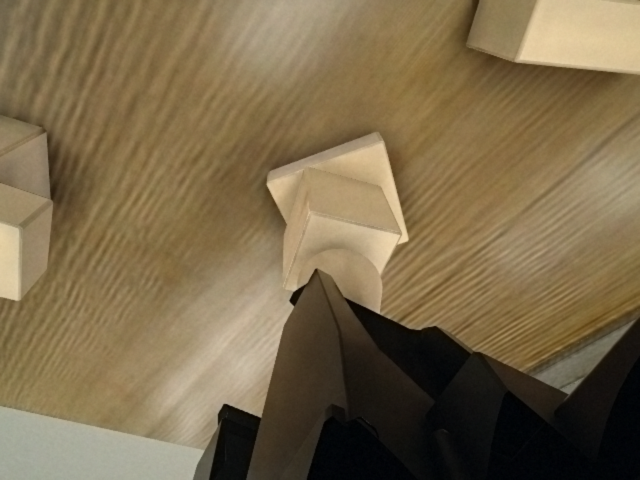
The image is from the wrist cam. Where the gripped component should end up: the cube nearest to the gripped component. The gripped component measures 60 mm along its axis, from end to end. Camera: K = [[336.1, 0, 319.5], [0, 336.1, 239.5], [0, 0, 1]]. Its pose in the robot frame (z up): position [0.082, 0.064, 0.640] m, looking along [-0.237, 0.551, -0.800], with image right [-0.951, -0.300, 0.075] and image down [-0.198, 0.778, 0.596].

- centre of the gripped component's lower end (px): [339, 287]
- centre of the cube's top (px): [340, 263]
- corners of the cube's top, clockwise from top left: [308, 211], [405, 233], [365, 304], [281, 290]
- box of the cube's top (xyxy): [281, 211, 405, 304]
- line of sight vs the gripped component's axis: 27°
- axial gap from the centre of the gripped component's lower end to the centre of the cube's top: 9 mm
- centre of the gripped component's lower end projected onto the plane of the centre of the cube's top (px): [335, 266]
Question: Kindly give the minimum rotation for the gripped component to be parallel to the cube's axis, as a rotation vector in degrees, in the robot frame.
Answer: [-15, -13, 0]
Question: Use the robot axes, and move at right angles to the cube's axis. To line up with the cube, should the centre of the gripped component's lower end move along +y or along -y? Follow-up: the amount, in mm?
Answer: 1 mm -y
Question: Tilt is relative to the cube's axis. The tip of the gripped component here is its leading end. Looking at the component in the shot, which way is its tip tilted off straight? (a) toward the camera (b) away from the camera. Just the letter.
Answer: b
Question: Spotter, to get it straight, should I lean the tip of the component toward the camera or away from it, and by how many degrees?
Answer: Toward the camera, 19°
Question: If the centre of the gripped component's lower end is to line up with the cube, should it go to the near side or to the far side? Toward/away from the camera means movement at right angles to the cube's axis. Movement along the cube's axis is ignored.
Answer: near side
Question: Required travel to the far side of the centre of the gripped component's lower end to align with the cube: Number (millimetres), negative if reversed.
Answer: -1
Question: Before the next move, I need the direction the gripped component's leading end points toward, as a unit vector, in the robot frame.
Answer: [-0.22, 0.26, -0.94]
